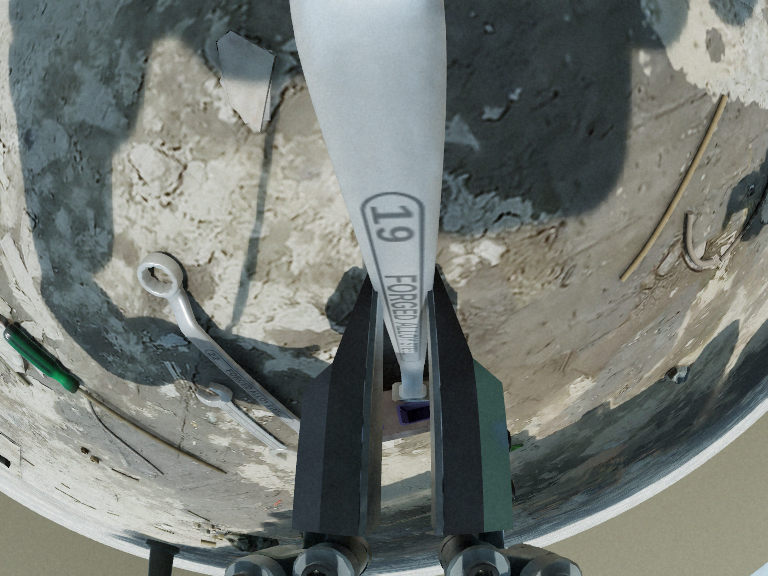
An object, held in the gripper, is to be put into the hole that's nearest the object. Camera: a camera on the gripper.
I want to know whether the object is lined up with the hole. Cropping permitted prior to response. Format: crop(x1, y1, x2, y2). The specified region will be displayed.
crop(330, 330, 460, 460)
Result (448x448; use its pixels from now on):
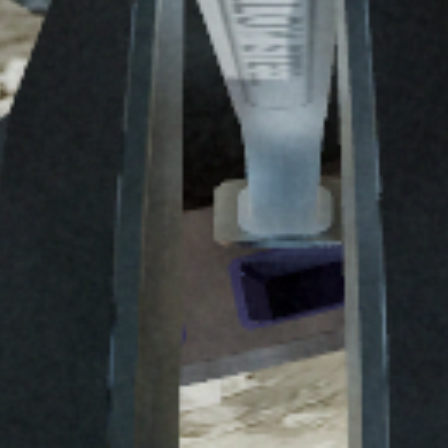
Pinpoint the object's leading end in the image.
(286, 219)
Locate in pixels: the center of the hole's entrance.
(309, 277)
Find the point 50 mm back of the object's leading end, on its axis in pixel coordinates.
(283, 192)
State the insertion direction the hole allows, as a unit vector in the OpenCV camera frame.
[0.24, 0.46, 0.86]
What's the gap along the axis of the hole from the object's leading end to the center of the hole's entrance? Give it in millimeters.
Hard to tell when looking along the axis: roughly 9 to 34 mm. A look from the side would help.
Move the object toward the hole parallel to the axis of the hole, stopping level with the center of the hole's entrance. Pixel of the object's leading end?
(303, 236)
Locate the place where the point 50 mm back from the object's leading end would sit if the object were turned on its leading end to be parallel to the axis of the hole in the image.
(232, 163)
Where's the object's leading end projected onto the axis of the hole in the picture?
(292, 263)
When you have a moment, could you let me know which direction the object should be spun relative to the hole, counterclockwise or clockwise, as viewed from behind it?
Counterclockwise
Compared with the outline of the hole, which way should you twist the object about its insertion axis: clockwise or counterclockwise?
Twist it counterclockwise.
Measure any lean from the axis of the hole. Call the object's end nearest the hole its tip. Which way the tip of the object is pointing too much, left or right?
It points too much to the left.
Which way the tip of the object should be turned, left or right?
It should be turned to the right.
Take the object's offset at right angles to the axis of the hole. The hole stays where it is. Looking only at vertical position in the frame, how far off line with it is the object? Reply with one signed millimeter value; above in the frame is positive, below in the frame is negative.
+8.7 mm
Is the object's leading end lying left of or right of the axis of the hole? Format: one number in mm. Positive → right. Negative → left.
-1.1
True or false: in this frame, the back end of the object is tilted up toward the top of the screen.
False
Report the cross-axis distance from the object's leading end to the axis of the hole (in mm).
8.8 mm
